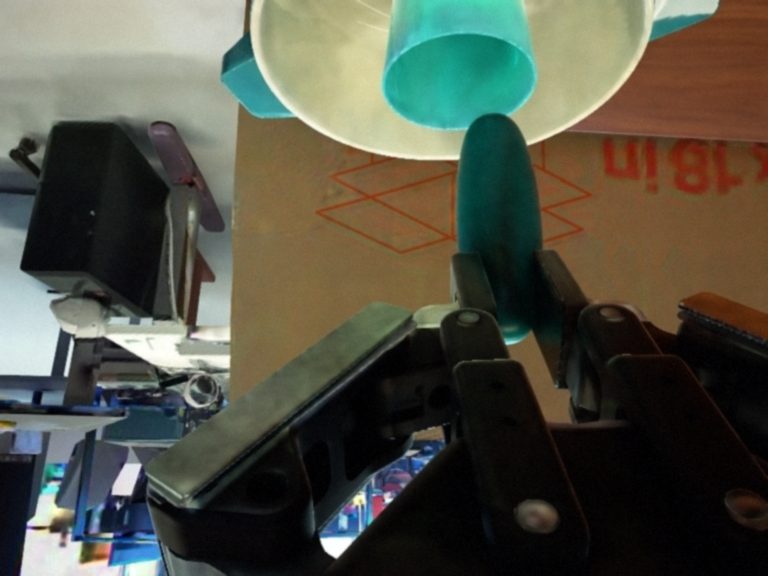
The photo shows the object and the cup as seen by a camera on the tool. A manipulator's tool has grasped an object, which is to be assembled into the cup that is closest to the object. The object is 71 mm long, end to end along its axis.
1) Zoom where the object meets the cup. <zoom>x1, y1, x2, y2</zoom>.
<zoom>290, 0, 690, 400</zoom>
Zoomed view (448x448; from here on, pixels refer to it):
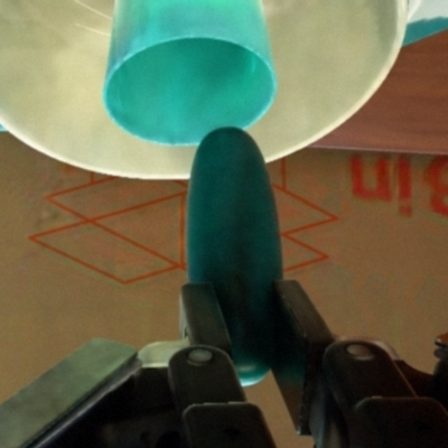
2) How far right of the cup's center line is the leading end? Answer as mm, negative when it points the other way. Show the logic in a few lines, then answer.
Leading end at (225, 133), cup at (188, 97)
Gap along the axis ≈ 13.0 mm
Pushed straight in, it lands at (223, 93)
Its miss has a component of 35.0 px right
Scale that way ≈ 3.59 px/mm
Offset = 35.0 / 3.59 = 9.7 mm
Answer: 9.7
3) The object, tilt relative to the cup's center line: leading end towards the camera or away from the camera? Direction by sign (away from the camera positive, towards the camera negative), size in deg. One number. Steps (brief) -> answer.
Leading end at (225, 133)
50 mm back along its center line: (235, 304)
If it were straight, that would be at (234, 303)
The difference has a component of 0.7 px away from the camera
At about 1.4 px/mm, that's 0.7 / 1.4 = 0.5 mm
Its rear end leans asin(0.5 / 50) = 1° that way, so its leading end points towards the camera
Answer: -1
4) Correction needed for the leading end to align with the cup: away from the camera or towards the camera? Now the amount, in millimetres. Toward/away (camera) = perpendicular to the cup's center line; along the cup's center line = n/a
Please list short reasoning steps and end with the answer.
Leading end at (225, 133), cup at (188, 97)
Gap along the axis ≈ 13.0 mm
Pushed straight in, it lands at (223, 93)
Its miss has a component of 0.2 px towards the camera
Scale that way ≈ 2.24 px/mm
Offset = 0.2 / 2.24 = 0.1 mm
Answer: 0.1 mm away
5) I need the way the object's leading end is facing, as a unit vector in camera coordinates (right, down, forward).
[0.01, -0.95, 0.32]
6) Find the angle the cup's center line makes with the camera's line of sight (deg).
53
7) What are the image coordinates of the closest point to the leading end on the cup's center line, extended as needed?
(189, 136)
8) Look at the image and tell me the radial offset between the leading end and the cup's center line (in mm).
9.8
